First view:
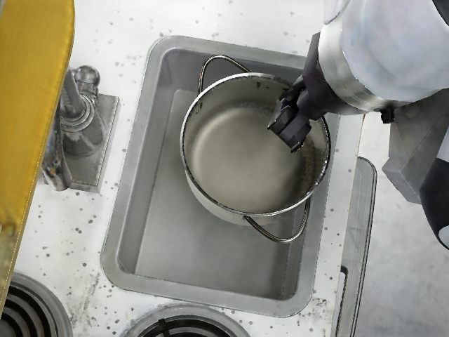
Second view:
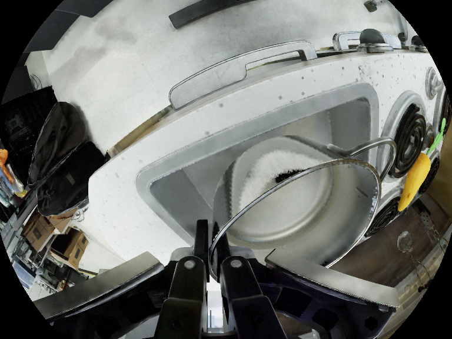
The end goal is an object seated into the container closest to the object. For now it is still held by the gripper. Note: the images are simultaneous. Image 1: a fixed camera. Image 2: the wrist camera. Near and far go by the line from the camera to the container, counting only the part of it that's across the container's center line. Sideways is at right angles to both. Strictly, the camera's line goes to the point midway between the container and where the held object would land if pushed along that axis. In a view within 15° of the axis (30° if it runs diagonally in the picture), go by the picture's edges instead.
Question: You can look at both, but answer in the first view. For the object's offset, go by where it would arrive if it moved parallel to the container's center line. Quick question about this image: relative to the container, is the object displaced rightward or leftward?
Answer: It's displaced rightward.

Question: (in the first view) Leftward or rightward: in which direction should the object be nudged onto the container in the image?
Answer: Leftward

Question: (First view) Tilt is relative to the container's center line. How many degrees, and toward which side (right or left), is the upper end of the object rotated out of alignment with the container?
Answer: 3° to the right

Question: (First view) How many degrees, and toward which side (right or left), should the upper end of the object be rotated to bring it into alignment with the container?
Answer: 3° to the left

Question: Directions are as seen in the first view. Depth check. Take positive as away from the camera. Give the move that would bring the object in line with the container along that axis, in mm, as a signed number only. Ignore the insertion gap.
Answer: -3

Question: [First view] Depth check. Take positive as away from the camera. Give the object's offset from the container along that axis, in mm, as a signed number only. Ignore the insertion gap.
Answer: +3

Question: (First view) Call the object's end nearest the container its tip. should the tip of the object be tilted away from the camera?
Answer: no
